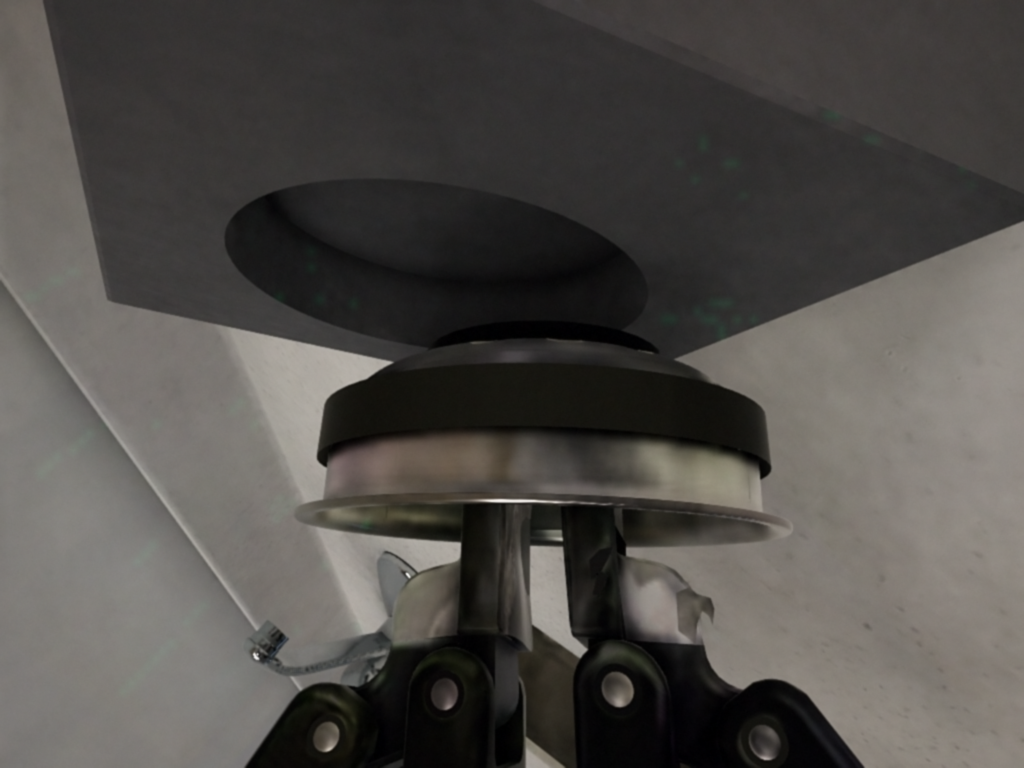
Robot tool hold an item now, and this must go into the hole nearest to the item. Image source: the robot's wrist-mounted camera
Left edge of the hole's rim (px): (233,263)
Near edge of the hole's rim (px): (433,182)
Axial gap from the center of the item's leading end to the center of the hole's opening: 14.0 mm
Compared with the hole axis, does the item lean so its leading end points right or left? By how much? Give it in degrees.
4 degrees left
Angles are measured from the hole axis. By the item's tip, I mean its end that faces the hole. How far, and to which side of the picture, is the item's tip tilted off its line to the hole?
4° to the left
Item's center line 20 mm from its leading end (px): (541,470)
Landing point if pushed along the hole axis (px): (550,288)
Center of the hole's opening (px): (439,287)
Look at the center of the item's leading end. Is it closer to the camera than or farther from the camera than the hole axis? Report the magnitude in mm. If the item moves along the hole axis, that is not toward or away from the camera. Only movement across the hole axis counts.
5.8 mm closer
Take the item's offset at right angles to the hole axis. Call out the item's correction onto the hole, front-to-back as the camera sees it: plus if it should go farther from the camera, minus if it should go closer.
+5.8 mm
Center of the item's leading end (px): (543,360)
